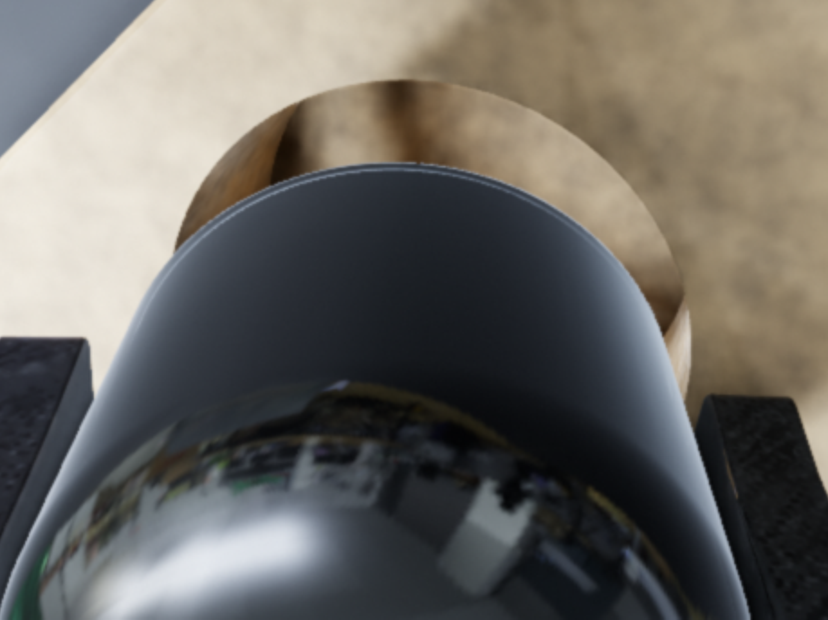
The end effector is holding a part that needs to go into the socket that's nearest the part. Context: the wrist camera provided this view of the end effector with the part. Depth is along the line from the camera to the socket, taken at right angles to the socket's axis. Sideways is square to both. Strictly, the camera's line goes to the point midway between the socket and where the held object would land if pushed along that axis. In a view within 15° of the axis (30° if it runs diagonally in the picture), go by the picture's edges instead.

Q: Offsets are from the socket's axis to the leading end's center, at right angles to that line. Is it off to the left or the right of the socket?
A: right
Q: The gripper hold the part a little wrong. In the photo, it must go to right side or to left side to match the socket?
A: Left side
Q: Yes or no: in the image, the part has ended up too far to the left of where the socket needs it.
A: No
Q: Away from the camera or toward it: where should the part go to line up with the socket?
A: Toward it
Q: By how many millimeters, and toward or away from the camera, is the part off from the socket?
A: 2.7 mm away from the camera.
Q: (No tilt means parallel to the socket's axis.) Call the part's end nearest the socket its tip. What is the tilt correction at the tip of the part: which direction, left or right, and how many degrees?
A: Right, 11°
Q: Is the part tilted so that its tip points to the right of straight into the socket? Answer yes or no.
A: no
